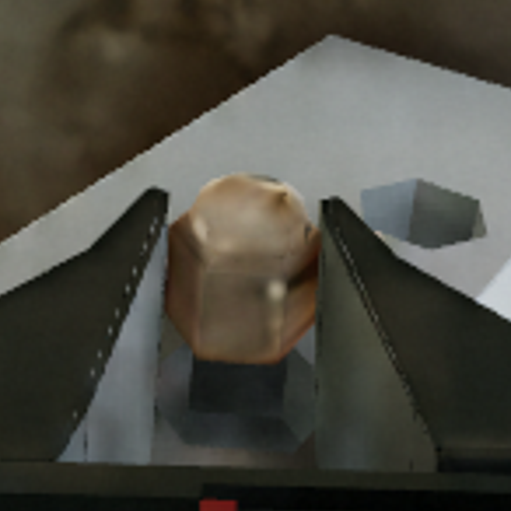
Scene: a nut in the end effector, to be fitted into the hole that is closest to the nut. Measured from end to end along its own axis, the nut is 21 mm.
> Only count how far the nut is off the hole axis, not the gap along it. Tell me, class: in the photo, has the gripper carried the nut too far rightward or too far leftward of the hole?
It has carried it too far leftward.
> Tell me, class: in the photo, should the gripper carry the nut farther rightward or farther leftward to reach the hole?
It should carry it farther rightward.
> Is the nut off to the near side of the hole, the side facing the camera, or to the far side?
far
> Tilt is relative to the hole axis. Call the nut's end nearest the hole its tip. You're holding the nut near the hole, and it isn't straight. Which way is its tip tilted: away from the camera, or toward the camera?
away
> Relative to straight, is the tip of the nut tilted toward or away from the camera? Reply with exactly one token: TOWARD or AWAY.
AWAY
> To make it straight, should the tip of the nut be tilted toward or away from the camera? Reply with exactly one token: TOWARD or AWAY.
TOWARD
